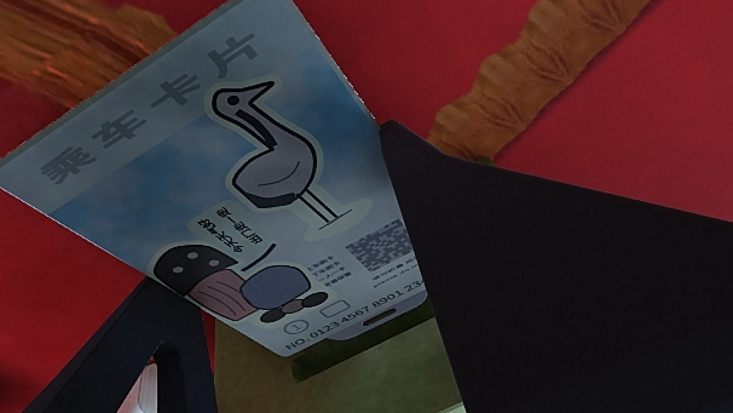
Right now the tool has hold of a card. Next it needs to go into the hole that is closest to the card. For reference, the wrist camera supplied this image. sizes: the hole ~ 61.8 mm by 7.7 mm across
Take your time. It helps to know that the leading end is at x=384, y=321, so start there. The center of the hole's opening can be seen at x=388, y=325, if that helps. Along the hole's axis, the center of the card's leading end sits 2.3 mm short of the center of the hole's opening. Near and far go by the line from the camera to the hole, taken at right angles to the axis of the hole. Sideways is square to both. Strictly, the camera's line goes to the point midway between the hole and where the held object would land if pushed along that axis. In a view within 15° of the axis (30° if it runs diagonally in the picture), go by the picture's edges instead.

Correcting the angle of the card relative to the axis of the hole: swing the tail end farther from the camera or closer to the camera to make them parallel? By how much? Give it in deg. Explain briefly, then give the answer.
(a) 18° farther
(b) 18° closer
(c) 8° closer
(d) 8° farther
If it were straight, the card would be seen about 40° from end-on
It's seen about 32° from end-on
Its tail end leans 40 - 32 = 8° closer to the camera, so its leading end points farther from the camera
So: d
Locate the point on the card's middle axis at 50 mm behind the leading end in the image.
x=282, y=230
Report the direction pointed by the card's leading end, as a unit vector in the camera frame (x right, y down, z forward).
[0.51, 0.56, 0.65]
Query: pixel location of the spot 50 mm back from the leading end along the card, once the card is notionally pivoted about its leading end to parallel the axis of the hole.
x=277, y=206
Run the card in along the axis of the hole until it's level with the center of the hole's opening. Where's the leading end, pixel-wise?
x=388, y=325
